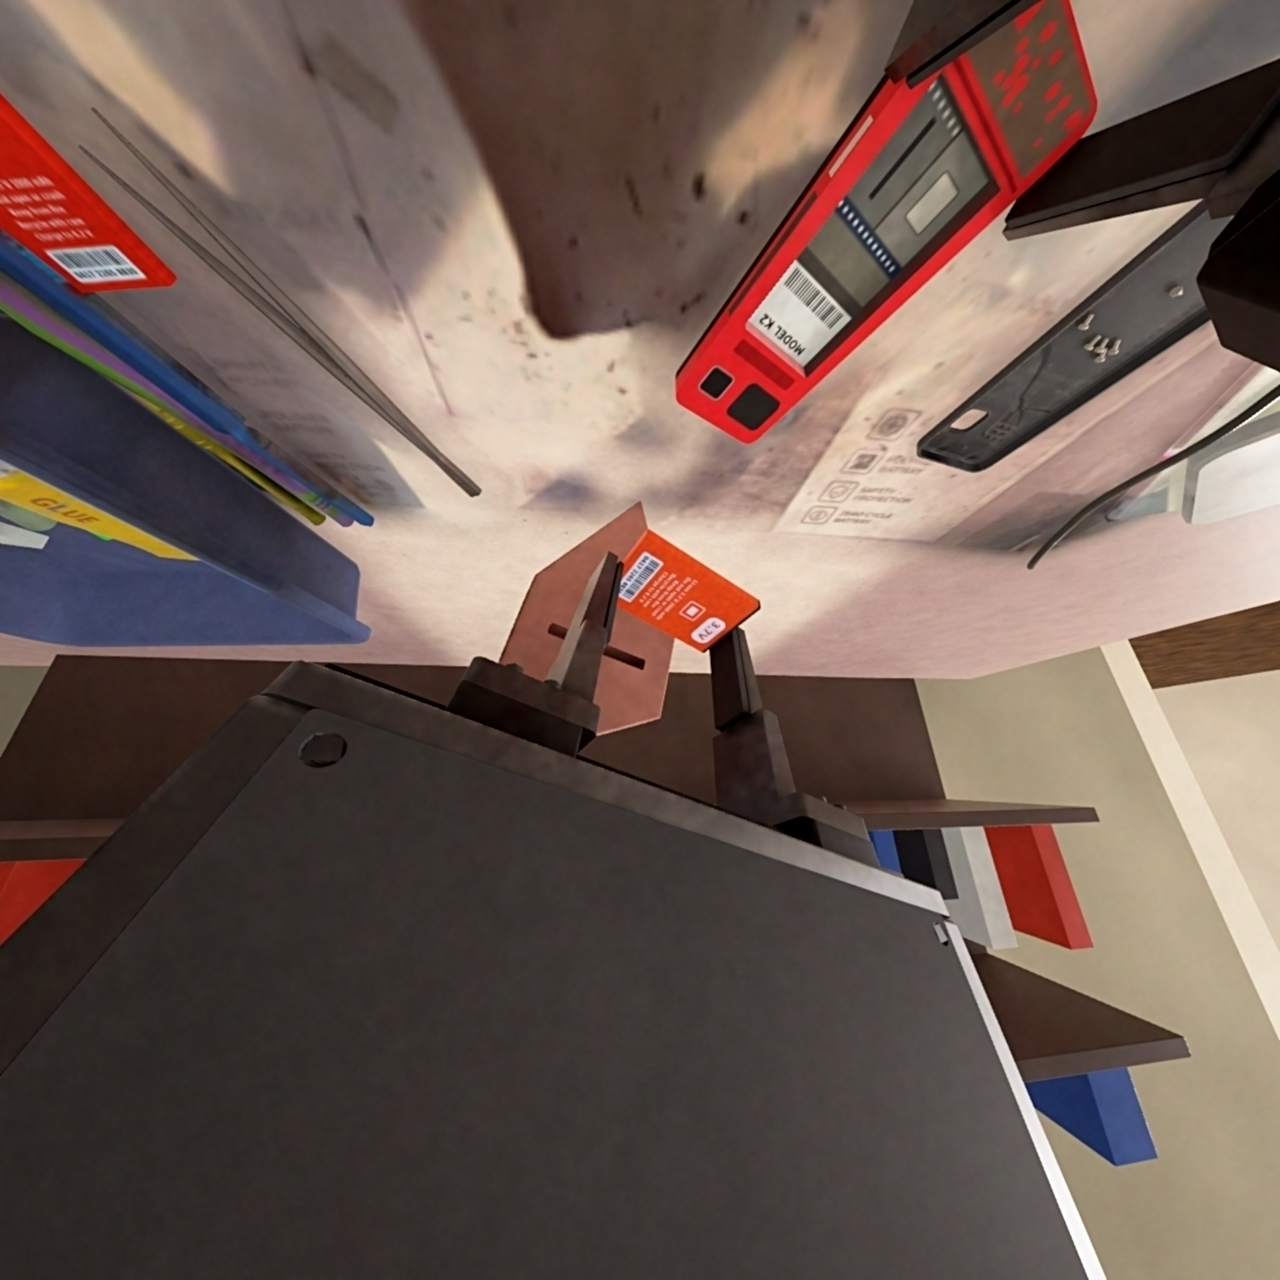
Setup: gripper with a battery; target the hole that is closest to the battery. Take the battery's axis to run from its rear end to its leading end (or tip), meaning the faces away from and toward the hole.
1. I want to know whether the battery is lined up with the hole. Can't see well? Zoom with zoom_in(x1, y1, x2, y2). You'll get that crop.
zoom_in(490, 460, 780, 750)
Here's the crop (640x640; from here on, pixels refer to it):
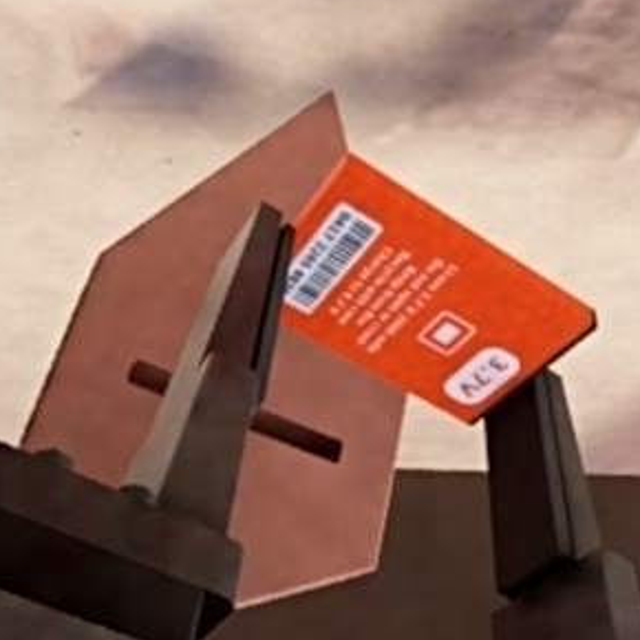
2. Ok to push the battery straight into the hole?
Not yet. Swing the battery's rear end 6.7° left and 15.0° down in the image, pivoting on its leading end. Roll it 4.0° counterclockwise, as seen from its rear end. Move the battery 9 mm left and 1 mm up in the image. Then slide it straight in.
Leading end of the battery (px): (364, 359)
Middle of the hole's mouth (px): (240, 413)
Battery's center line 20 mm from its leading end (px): (428, 295)
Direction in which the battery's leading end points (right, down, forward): [-0.53, 0.52, 0.67]
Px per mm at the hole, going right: 4.2
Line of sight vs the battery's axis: 51.6°
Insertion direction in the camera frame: [-0.44, 0.31, 0.84]
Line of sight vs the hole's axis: 27.2°
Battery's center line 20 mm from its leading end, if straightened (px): (420, 318)
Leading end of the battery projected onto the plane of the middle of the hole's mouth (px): (277, 423)
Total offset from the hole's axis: 9 mm
